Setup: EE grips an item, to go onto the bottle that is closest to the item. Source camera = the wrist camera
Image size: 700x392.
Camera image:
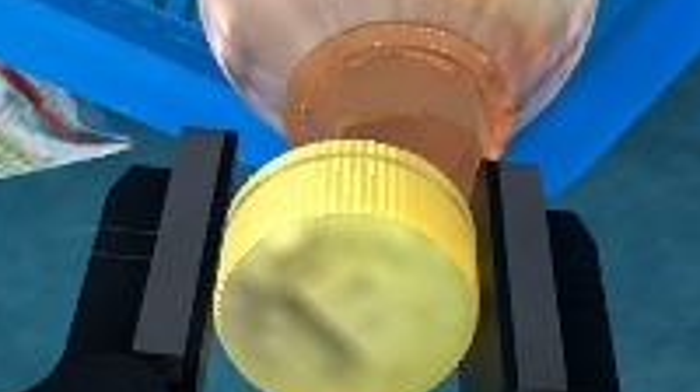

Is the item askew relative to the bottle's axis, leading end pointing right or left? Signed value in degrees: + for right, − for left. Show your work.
Leading end at [349, 246]
10 mm back along its center line: [348, 298]
If it were straight, that would be at [347, 308]
The difference has a component of 0.7 px right
At about 8.79 px/mm, that's 0.7 / 8.79 = 0.1 mm
Its tail end leans asin(0.1 / 10) = 1° that way, so its leading end points left
So: -1

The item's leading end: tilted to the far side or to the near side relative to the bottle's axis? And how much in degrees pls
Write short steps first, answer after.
Leading end at [349, 246]
10 mm back along its center line: [348, 298]
If it were straight, that would be at [347, 308]
The difference has a component of 9.4 px to the near side
At about 6.08 px/mm, that's 9.4 / 6.08 = 1.5 mm
Its tail end leans asin(1.5 / 10) = 9° that way, so its leading end points to the far side
So: far side, 9 degrees

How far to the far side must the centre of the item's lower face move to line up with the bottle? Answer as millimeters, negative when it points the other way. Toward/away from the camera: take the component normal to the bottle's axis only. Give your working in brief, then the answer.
Leading end at [349, 246], bottle at [398, 178]
Gap along the axis ≈ 15.8 mm
Pushed straight on, it lands at [351, 158]
Its miss has a component of 20.1 px to the near side
Scale that way ≈ 5.79 px/mm
Offset = 20.1 / 5.79 = 3.5 mm
So: 3.5
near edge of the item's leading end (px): [348, 137]
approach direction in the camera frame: [-0.03, -0.60, 0.80]
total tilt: 9 degrees
